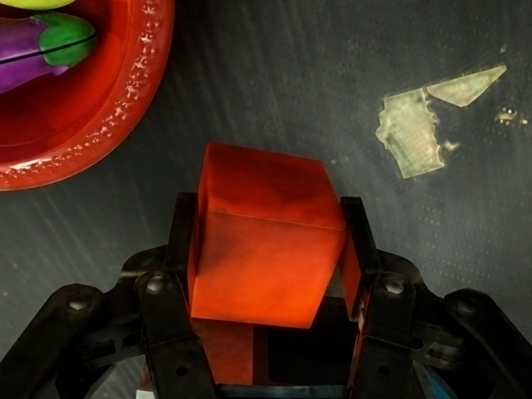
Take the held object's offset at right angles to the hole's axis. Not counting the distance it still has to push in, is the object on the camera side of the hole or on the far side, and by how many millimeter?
On the far side, 6.0 mm.

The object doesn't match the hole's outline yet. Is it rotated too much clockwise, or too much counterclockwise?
It's rotated too much counterclockwise.

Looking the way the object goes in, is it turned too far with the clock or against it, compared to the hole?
Against it

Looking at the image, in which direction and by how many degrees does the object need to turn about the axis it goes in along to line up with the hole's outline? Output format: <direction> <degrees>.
clockwise 7

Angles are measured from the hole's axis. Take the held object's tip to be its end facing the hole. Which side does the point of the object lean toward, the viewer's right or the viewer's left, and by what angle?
The viewer's left, 6°

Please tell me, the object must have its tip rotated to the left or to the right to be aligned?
To the right.

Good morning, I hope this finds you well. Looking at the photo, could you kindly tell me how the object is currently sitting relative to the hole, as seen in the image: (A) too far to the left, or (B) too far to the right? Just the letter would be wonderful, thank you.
A

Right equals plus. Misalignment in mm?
-38.5 mm

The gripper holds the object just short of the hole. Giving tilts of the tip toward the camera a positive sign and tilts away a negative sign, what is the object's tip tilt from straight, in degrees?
-7°

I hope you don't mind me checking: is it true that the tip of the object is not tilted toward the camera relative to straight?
Yes

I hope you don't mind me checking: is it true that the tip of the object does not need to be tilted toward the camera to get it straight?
No

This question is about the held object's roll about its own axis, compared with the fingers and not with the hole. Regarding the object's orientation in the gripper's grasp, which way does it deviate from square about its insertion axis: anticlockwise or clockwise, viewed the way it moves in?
Anticlockwise

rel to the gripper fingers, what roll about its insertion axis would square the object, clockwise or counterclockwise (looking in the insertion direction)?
clockwise
